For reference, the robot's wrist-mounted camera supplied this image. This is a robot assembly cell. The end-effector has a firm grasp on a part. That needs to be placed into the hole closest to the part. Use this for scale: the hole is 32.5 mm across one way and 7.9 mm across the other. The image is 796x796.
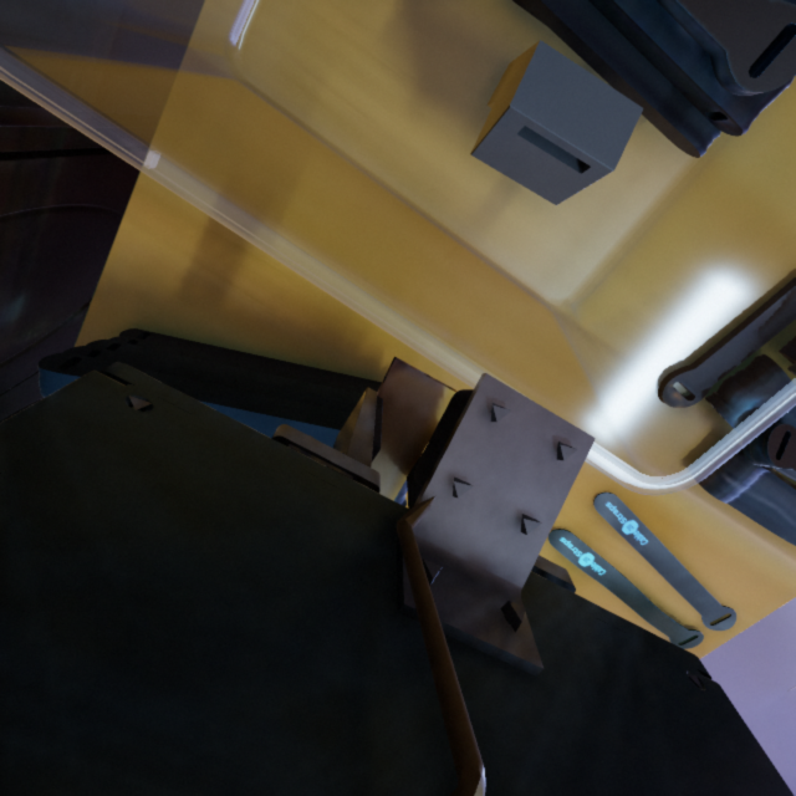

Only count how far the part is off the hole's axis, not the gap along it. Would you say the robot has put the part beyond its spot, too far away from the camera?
No
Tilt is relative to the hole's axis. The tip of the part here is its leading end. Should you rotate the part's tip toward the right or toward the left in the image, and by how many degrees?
Toward the left, 3°
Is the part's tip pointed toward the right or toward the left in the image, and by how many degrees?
Toward the right, 3°
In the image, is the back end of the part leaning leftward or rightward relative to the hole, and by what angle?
Leftward, 3°
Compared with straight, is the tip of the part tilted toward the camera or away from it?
The tip is tilted 11° toward the camera.
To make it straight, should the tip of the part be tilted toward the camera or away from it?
The tip should be tilted 11° away from the camera.
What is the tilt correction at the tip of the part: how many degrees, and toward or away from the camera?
11° away from the camera
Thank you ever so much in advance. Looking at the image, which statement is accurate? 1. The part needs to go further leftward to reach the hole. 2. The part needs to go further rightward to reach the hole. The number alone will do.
2
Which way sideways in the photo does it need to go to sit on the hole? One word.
right
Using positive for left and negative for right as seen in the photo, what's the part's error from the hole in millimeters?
+7.9 mm
